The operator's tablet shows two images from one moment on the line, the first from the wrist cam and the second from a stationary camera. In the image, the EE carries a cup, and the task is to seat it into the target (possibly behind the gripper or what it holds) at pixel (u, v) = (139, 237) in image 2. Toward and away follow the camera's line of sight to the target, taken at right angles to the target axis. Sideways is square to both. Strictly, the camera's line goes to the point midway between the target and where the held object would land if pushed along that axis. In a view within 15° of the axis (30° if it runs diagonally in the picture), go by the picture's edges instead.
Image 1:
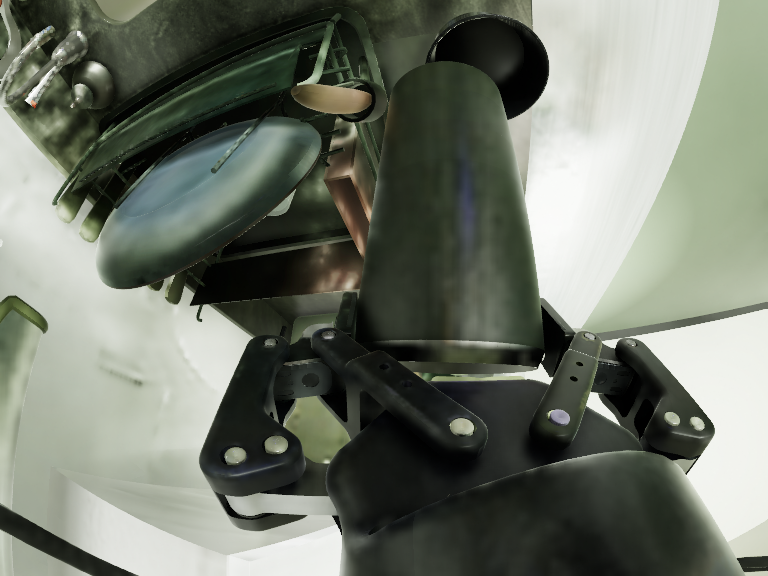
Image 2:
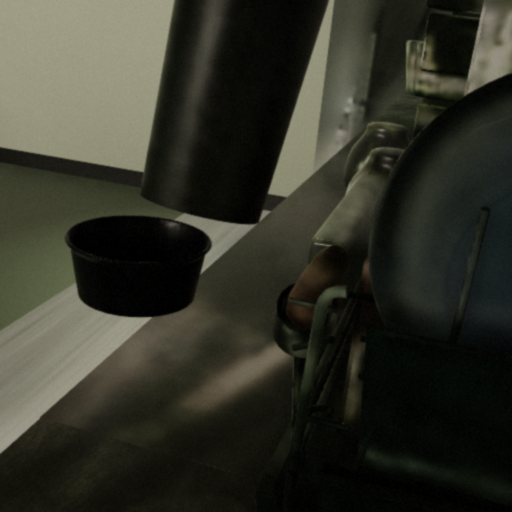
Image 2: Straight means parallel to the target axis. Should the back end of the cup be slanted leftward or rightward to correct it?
It should be slanted leftward.

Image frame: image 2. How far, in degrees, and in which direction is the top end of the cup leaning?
10° to the right

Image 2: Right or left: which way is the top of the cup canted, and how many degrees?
Right, 10 degrees

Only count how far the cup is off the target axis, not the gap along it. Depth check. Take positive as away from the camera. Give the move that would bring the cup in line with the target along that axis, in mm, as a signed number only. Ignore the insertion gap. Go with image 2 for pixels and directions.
+5.0

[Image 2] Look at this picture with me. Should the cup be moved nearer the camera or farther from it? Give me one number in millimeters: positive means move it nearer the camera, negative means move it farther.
-5.0 mm

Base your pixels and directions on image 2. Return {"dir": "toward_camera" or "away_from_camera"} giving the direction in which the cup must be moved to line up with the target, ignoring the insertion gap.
{"dir": "away_from_camera"}

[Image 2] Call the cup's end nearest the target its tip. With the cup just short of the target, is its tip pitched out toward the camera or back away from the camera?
Out toward the camera

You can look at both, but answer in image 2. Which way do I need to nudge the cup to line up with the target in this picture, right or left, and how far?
Left, 34.2 mm

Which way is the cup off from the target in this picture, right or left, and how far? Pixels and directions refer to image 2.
Right, 34.2 mm

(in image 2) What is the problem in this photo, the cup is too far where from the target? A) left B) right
B
